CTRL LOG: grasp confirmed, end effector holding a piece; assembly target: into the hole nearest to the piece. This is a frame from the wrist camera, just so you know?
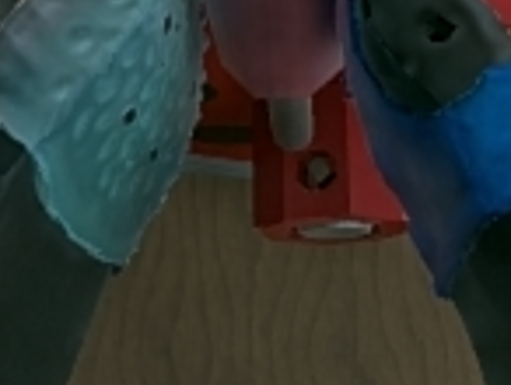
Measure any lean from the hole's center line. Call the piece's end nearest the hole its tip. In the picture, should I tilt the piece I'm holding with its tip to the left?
No
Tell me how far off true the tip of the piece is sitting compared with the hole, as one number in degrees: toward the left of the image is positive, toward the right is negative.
12°
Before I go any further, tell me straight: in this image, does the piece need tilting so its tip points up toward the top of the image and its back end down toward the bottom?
Yes
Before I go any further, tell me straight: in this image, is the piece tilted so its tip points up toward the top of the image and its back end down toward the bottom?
No
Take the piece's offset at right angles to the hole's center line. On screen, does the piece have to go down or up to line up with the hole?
Down
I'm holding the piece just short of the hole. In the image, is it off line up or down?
up
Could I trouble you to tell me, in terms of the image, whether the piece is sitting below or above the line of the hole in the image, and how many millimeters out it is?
Above, 1.5 mm
